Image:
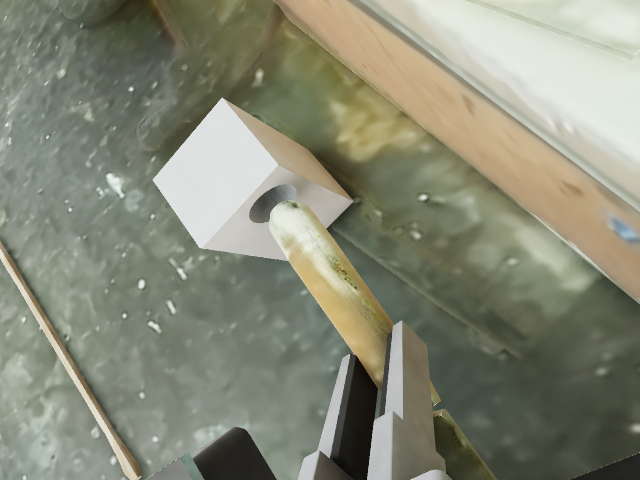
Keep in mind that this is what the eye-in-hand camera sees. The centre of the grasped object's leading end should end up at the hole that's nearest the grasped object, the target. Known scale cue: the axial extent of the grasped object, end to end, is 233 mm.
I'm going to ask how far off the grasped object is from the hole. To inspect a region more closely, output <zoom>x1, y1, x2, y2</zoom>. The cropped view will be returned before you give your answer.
<zoom>210, 120, 460, 370</zoom>
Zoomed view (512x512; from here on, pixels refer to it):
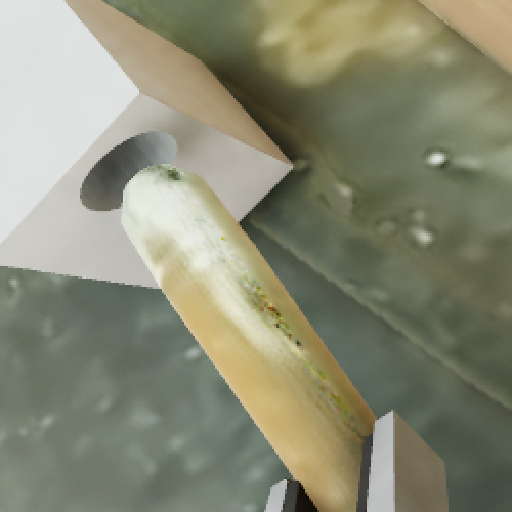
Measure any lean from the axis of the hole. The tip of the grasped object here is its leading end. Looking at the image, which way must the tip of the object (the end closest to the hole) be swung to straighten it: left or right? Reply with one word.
left
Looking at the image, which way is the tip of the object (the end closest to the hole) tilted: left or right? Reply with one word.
right
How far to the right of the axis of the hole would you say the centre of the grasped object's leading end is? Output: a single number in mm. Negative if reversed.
1.9
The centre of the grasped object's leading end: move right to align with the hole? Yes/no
No
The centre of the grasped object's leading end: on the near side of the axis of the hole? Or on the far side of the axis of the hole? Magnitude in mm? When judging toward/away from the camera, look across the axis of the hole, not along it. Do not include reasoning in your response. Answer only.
2.0 mm to the near side
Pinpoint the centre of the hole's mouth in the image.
(129, 172)
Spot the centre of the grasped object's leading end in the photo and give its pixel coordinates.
(149, 181)
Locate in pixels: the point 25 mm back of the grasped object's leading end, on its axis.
(215, 276)
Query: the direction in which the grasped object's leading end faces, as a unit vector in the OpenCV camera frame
[-0.54, -0.75, 0.38]
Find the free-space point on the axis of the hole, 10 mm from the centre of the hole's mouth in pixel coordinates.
(157, 207)
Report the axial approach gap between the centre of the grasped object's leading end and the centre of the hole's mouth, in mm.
5.3
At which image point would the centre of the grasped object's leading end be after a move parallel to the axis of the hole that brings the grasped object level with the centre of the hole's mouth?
(134, 163)
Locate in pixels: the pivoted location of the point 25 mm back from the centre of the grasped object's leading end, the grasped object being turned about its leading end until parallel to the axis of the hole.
(222, 272)
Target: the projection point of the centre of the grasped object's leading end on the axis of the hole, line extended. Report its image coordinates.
(144, 190)
